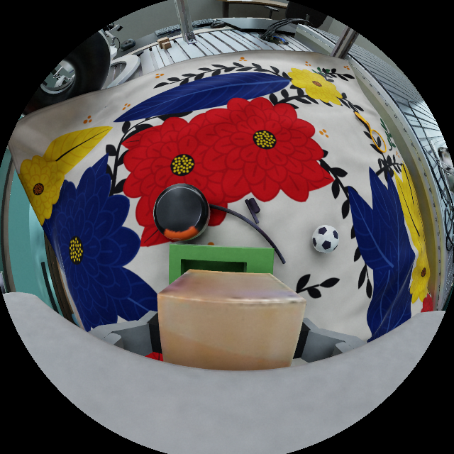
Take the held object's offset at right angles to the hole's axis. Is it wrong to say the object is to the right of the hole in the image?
No

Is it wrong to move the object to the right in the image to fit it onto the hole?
Yes

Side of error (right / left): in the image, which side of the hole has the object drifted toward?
Right
